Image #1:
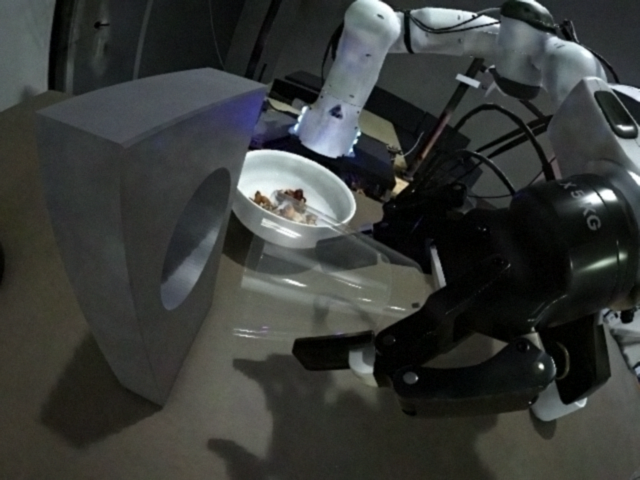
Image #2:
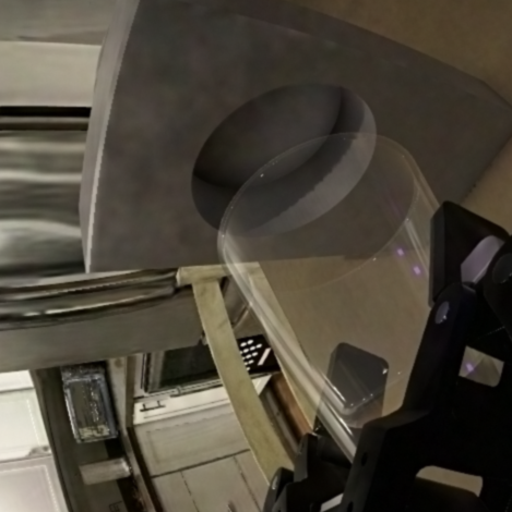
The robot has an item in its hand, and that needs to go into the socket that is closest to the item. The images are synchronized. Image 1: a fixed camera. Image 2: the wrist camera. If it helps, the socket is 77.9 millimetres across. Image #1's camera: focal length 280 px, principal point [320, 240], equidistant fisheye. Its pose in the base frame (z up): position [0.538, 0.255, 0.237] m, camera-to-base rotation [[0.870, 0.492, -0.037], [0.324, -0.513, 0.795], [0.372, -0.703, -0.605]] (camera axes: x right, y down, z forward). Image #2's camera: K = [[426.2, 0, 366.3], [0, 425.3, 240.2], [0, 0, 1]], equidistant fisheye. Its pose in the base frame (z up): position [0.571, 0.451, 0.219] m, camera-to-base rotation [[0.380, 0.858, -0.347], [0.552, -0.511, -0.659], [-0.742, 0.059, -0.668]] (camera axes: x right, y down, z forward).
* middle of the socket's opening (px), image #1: [198, 239]
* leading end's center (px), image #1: [253, 261]
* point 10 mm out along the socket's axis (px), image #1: [216, 247]
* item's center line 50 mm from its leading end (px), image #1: [346, 289]
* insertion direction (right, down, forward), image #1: [-0.92, -0.38, -0.13]
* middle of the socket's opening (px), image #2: [289, 169]
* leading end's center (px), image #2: [324, 224]
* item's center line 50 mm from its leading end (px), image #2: [393, 343]
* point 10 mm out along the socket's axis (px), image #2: [299, 186]
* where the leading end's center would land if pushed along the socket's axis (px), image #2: [290, 167]
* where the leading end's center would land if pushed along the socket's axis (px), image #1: [199, 238]
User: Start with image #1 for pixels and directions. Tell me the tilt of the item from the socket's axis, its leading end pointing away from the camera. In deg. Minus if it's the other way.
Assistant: 1
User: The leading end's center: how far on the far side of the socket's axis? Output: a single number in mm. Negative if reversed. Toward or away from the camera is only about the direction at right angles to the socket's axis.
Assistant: 0.6
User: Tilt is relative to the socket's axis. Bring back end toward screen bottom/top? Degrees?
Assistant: Toward screen bottom, 5°
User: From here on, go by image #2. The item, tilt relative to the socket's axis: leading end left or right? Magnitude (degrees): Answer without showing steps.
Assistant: right, 1 degree
